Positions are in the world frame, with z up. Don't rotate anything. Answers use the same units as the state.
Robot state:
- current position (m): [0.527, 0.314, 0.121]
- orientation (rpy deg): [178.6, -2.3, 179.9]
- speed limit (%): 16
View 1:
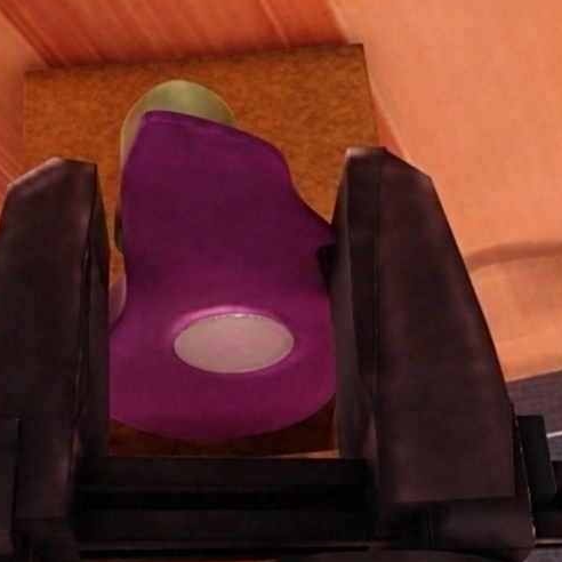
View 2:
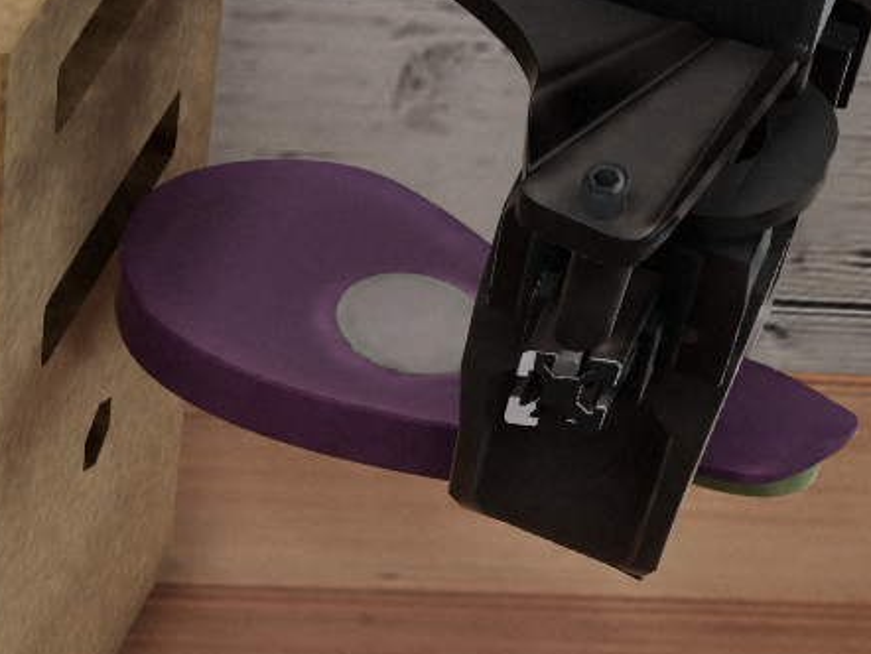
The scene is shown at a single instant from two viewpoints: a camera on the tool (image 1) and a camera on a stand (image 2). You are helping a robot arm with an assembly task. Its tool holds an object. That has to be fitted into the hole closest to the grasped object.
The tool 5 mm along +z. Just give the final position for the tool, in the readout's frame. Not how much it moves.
[0.527, 0.314, 0.126]
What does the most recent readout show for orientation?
[178.6, -2.3, 179.9]
